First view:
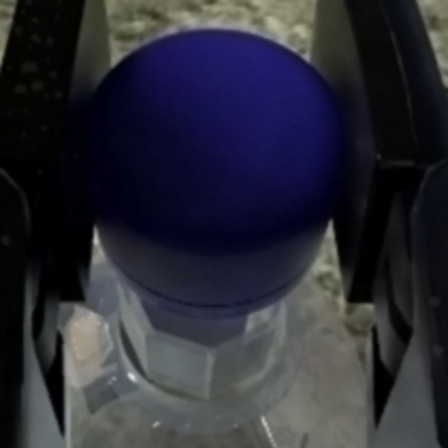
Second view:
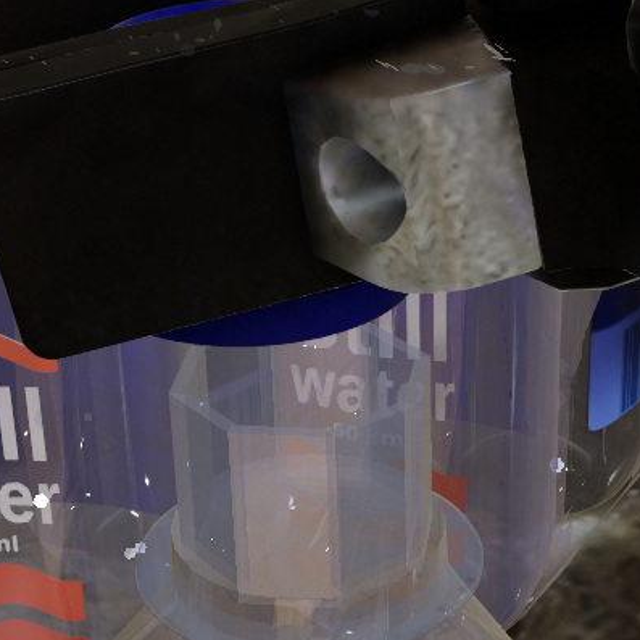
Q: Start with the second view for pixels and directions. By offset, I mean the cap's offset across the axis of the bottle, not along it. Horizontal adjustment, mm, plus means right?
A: 4 mm
